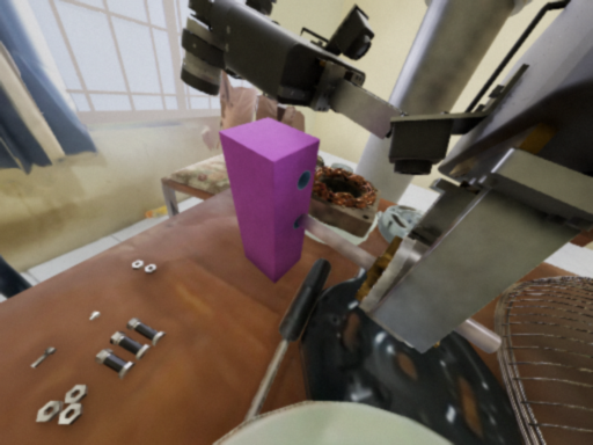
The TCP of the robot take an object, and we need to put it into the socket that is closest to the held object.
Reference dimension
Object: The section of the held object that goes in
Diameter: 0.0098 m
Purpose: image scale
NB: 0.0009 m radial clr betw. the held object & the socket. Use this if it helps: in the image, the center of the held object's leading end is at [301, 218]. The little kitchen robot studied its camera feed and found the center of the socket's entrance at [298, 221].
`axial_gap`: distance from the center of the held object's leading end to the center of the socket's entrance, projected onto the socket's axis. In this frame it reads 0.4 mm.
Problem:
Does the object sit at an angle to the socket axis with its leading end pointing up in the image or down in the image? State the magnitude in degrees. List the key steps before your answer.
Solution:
Leading end at [301, 218]
50 mm back along its center line: [362, 258]
If it were straight, that would be at [361, 259]
The difference has a component of 0.7 px up in the image
At about 1.58 px/mm, that's 0.7 / 1.58 = 0.4 mm
Its tail end leans asin(0.4 / 50) = 0° that way
Answer: 0°
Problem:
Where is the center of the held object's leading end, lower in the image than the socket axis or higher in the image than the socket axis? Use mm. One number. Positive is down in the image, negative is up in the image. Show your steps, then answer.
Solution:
Leading end at [301, 218], socket at [298, 221]
Gap along the axis ≈ 0.4 mm
Pushed straight in, it lands at [301, 218]
Its miss has a component of 3.9 px up in the image
Scale that way ≈ 1.35 px/mm
Offset = 3.9 / 1.35 = 2.9 mm
Answer: -2.9
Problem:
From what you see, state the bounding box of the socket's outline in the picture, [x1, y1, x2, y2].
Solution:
[293, 215, 304, 228]
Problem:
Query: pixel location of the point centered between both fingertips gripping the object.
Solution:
[397, 296]
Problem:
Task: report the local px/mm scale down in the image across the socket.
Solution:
1.3
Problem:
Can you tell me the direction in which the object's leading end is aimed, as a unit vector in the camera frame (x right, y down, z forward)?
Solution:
[-0.76, -0.51, 0.41]
